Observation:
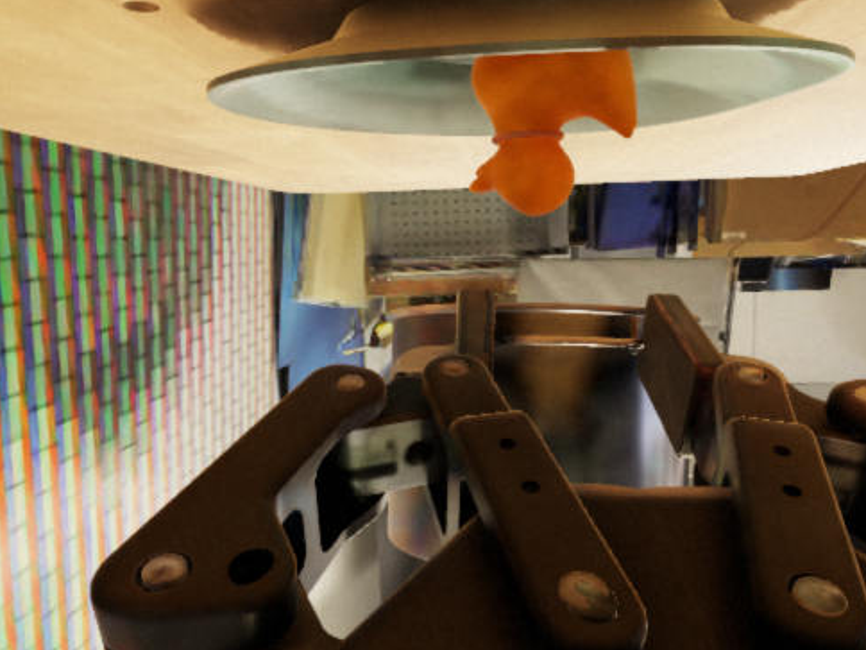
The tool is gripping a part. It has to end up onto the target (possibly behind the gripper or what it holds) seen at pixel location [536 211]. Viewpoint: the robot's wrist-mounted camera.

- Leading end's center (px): [538, 317]
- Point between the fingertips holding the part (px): [563, 325]
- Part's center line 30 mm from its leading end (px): [536, 413]
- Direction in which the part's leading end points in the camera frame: [0.02, -1.00, 0.05]
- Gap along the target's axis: 33 mm
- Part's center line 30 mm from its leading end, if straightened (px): [540, 410]
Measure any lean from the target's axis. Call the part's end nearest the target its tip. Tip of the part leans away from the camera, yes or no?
Yes
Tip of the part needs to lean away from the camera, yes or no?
No
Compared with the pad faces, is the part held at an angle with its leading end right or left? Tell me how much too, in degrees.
0°
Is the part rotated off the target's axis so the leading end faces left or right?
Right
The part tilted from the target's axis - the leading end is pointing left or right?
Right
